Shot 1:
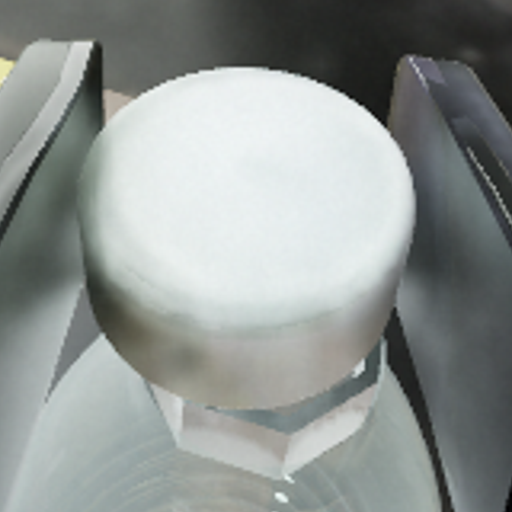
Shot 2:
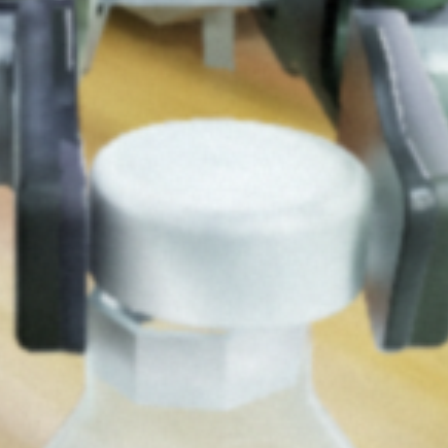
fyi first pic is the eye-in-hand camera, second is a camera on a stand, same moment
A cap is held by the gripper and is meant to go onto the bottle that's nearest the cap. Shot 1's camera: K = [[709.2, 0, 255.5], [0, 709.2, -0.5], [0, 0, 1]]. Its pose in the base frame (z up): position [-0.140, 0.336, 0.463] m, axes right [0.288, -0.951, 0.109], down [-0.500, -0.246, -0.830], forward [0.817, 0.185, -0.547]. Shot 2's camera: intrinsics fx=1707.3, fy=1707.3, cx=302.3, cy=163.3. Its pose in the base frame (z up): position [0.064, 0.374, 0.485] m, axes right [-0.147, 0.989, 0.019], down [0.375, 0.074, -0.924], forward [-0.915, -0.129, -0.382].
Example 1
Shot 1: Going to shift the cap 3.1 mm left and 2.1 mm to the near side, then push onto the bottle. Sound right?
Not yet. That move goes the wrong way. Swing the cap's back end 3° right, pivoting on its lower end. Move the cap 3.1 mm right and 2.1 mm to the near side. Then guide it straight on.
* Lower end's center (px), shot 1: (242, 253)
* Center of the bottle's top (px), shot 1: (267, 300)
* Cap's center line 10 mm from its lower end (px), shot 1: (246, 182)
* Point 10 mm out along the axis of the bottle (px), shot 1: (280, 232)
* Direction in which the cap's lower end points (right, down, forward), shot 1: [-0.05, 0.83, 0.56]
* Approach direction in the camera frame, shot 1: [-0.11, 0.83, 0.55]
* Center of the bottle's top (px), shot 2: (198, 287)
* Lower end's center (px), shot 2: (226, 268)
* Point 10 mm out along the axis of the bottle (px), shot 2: (198, 202)
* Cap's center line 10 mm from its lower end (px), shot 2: (232, 181)
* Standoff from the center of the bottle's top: 3.4 mm
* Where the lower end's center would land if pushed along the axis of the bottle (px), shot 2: (226, 297)
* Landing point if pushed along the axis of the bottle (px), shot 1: (239, 275)
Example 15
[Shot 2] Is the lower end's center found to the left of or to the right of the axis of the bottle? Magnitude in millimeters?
Right, 3.0 mm
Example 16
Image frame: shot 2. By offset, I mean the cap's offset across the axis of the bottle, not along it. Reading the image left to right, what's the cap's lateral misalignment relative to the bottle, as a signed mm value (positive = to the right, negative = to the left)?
+3.0 mm
